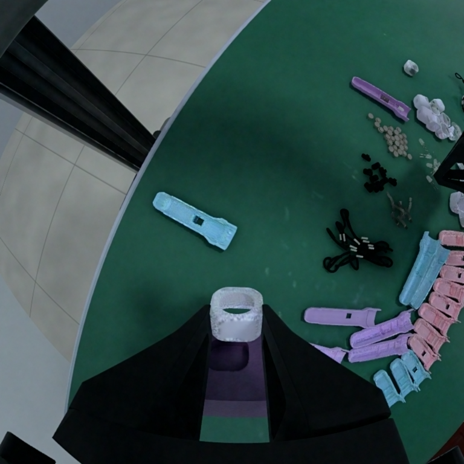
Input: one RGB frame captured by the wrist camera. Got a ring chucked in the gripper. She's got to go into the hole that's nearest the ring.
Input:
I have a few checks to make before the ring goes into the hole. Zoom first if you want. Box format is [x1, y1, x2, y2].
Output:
[160, 270, 300, 410]
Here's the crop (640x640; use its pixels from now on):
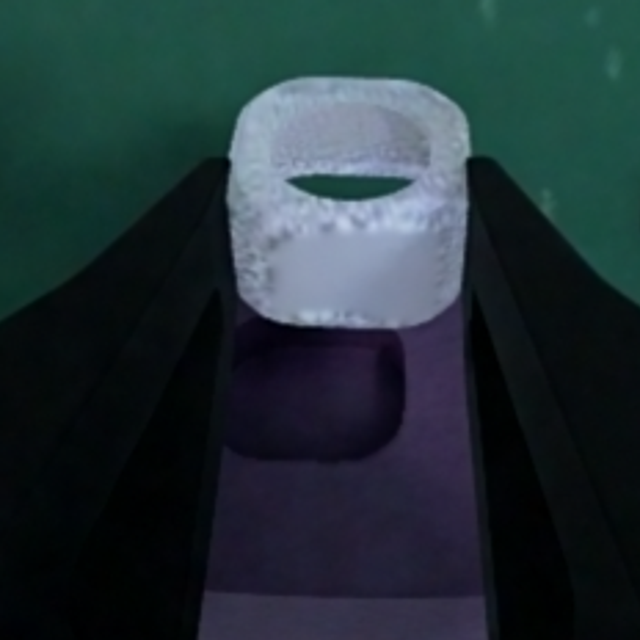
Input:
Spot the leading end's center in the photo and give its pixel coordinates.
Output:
x=350, y=242
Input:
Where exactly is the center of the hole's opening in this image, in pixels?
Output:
x=308, y=383
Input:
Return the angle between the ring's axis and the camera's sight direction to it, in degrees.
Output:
44°
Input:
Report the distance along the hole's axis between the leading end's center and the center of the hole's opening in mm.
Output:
42 mm
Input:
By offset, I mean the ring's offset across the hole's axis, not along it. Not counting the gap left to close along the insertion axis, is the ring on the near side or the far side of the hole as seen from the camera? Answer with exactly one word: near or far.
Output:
near
